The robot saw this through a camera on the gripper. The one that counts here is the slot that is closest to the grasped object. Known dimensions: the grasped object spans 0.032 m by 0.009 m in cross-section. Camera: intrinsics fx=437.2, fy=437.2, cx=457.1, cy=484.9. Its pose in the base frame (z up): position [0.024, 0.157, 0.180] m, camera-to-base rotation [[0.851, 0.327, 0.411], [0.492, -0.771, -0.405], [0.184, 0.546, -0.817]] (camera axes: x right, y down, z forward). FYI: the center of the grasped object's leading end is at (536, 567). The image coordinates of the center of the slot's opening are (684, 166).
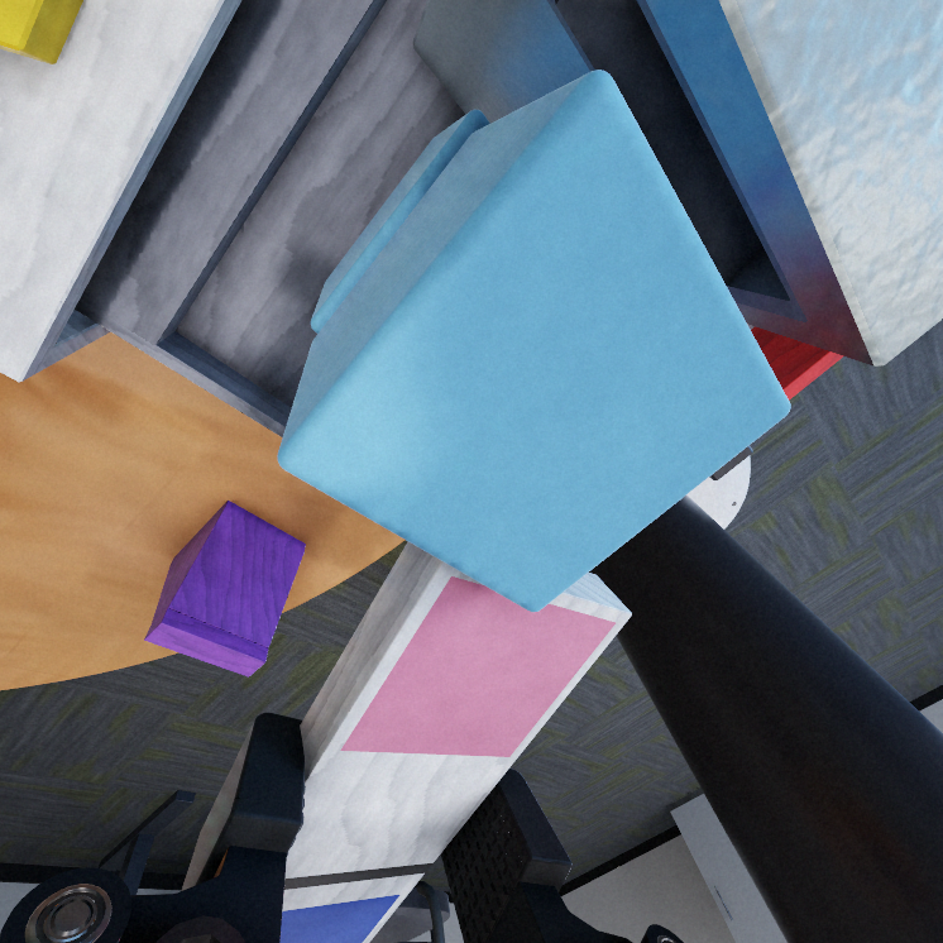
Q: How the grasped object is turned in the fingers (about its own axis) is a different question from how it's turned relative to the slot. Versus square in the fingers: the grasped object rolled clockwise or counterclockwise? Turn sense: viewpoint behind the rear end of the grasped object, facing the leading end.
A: Clockwise
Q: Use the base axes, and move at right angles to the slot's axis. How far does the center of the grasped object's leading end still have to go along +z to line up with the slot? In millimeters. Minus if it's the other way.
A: -5.7
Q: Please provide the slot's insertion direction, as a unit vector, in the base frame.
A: [0.22, 0.98, 0.00]
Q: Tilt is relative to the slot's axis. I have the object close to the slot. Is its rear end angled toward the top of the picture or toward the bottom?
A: Bottom
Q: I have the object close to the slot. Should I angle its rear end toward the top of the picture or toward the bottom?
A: Top
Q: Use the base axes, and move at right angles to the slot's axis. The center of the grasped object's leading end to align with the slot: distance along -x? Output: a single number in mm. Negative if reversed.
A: 19.7
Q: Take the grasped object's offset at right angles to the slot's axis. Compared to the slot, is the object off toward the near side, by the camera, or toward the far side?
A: Toward the far side, 7.2 mm.
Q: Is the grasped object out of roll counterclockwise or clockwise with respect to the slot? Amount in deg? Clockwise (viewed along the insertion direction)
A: Clockwise, 3°
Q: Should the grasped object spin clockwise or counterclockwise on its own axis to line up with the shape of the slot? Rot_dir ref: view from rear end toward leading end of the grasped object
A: Counterclockwise
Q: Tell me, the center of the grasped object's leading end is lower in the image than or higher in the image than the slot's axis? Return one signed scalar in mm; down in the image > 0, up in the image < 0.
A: 19.6
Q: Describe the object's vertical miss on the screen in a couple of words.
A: Too far down
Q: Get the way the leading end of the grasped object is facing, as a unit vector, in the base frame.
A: [0.04, 0.99, -0.15]
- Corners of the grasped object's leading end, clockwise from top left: (423, 512), (596, 574), (634, 614), (445, 556)
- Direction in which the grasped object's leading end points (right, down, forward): [0.50, -0.83, -0.26]
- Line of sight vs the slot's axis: 66°
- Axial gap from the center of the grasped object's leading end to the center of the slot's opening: 39.2 mm
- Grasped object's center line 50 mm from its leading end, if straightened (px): (318, 756)
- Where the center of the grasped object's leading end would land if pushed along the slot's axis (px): (810, 328)
